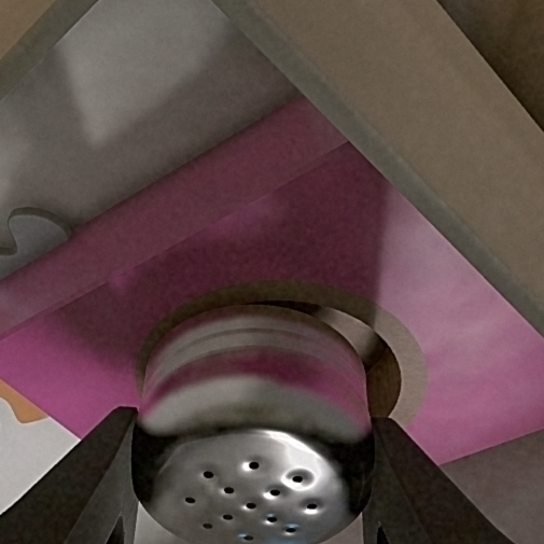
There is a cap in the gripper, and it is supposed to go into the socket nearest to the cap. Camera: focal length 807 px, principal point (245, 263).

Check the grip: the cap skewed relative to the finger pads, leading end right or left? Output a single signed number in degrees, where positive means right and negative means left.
0
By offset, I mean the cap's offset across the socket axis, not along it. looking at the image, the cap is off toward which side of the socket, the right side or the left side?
the left side
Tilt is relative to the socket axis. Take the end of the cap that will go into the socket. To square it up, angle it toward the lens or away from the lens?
Toward the lens
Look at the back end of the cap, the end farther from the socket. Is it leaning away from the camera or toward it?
Toward it
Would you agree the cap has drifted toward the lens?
Yes
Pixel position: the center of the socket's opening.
(280, 387)
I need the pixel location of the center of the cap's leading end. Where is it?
(255, 385)
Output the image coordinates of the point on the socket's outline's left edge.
(160, 384)
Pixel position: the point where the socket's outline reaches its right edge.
(400, 390)
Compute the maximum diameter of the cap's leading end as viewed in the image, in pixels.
220 px
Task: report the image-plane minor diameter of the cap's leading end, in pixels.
151 px
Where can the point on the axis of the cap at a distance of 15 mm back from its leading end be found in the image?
(252, 467)
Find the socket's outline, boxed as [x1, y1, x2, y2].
[160, 300, 401, 458]
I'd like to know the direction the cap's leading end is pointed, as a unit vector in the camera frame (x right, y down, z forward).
[0.03, -0.62, 0.78]
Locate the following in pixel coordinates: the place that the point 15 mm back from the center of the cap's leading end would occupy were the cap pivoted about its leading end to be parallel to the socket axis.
(252, 469)
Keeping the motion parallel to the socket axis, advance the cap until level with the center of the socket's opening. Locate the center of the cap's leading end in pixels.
(255, 378)
